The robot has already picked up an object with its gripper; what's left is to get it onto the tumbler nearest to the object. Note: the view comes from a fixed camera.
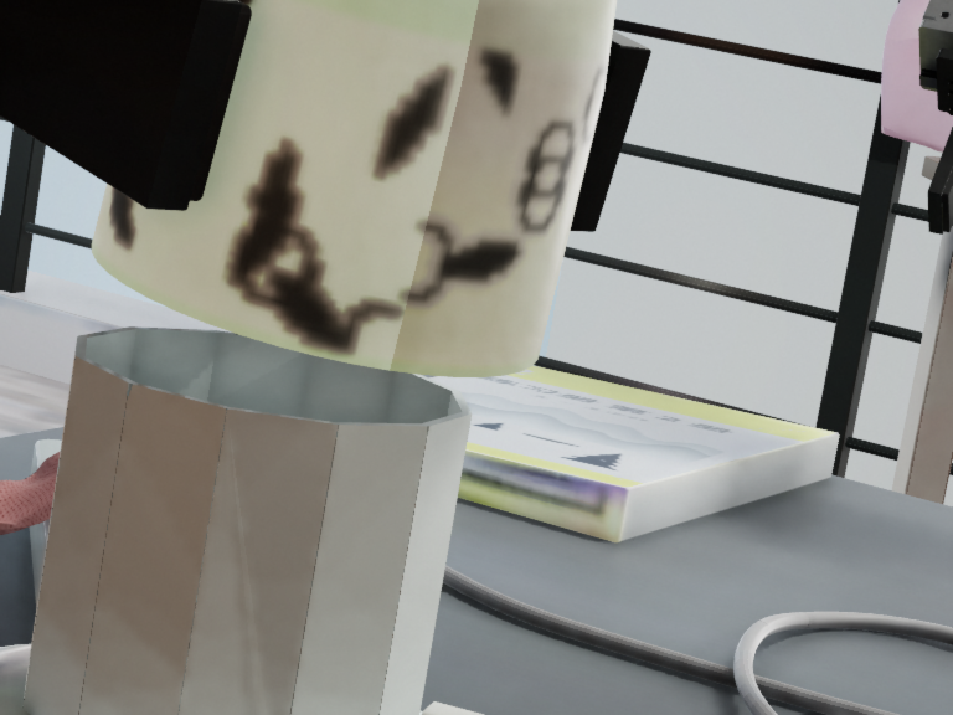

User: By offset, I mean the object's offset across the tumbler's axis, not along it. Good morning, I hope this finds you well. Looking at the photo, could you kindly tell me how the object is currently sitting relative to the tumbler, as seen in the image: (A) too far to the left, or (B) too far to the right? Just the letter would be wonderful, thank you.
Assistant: B

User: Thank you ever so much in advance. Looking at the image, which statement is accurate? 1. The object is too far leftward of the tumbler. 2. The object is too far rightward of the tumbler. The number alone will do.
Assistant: 2

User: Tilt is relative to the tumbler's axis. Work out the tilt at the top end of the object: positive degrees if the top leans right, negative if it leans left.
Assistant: +4.7°

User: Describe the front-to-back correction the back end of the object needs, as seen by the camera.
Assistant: Leaning away from the camera

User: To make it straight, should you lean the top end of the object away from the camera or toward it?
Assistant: away

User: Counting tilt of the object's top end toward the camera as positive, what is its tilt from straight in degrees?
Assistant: 3.9°

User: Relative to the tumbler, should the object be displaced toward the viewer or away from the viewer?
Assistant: Away from the viewer
